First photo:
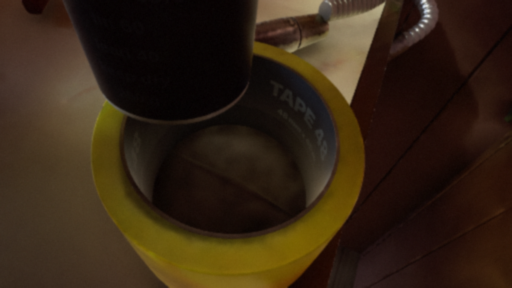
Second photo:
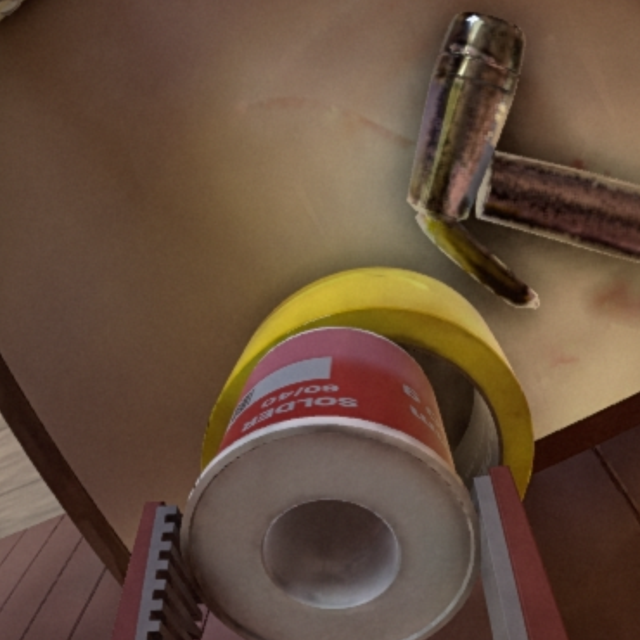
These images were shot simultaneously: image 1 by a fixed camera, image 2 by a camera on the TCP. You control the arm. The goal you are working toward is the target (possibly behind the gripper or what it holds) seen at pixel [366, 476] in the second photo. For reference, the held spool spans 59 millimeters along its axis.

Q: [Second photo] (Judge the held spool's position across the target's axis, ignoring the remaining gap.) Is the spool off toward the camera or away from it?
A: toward
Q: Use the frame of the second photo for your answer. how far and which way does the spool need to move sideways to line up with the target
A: 9 mm right
